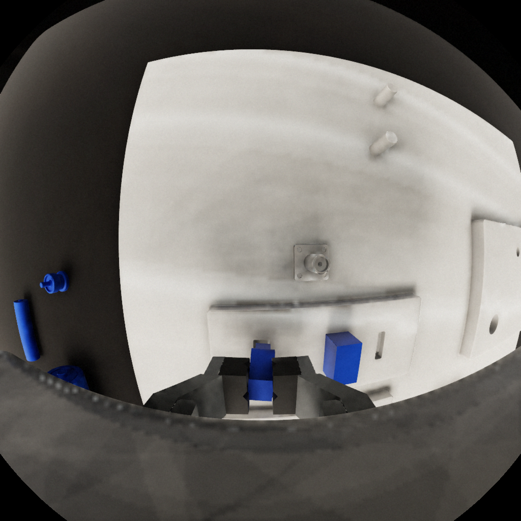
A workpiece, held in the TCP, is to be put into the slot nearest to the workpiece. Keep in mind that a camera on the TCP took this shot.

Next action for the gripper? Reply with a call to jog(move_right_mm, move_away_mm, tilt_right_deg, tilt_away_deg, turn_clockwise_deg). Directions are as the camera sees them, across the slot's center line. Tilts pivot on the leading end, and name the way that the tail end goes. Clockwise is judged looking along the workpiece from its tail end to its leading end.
jog(0.1, -0.1, 4, 1, -5)
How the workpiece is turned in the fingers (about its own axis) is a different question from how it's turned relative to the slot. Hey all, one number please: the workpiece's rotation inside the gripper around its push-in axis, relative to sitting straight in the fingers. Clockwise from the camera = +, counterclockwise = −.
5.3°
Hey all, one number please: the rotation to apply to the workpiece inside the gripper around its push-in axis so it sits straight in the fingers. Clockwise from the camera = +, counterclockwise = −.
-5.3°
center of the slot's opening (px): (261, 357)
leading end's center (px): (261, 360)
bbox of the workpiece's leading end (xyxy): [253, 342, 270, 377]
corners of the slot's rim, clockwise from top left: (253, 339), (269, 339), (269, 374), (254, 374)
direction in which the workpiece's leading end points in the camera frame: [0.02, -0.03, 1.00]
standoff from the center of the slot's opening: 2.9 mm
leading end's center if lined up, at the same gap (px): (261, 360)
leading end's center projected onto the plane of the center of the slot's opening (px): (261, 358)
